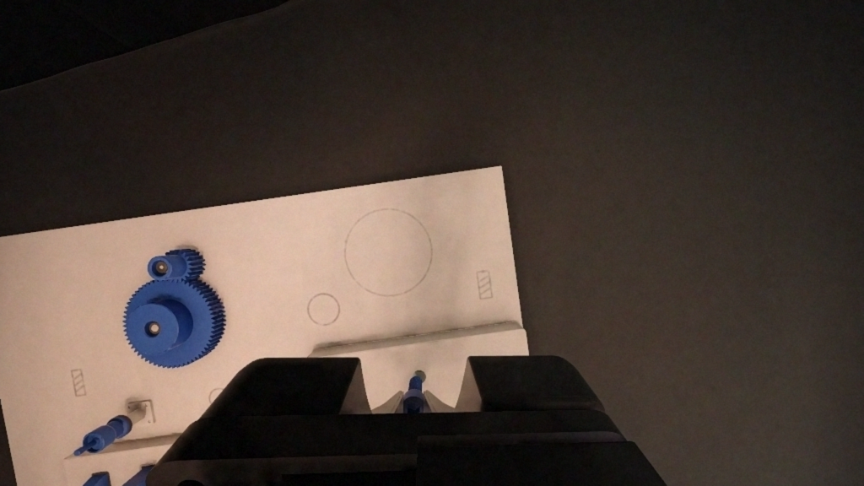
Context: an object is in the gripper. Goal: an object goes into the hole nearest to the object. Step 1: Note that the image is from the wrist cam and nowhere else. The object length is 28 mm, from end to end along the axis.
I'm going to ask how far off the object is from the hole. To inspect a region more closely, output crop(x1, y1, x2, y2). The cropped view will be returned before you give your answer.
crop(370, 350, 470, 450)
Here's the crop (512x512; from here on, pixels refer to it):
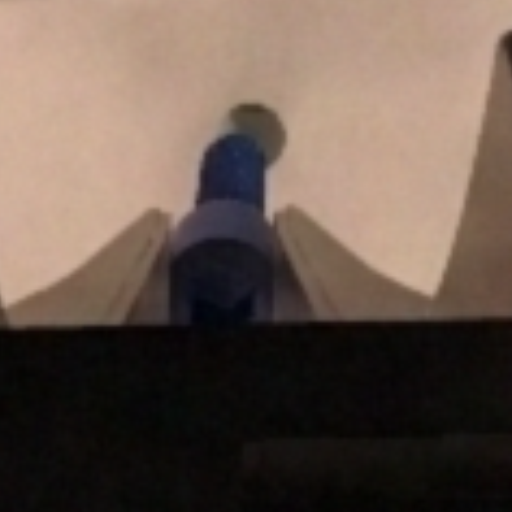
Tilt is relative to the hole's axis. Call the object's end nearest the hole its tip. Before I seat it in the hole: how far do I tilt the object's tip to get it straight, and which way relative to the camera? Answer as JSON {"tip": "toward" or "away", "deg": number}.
{"tip": "toward", "deg": 5}
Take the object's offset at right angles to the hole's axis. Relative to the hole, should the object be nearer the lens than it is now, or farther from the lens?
Nearer
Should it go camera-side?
Yes.
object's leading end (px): (233, 164)
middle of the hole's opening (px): (250, 138)
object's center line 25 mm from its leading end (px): (220, 281)
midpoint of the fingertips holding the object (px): (216, 244)
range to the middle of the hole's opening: 19.0 cm
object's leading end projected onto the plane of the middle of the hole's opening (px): (235, 148)
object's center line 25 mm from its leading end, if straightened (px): (218, 300)
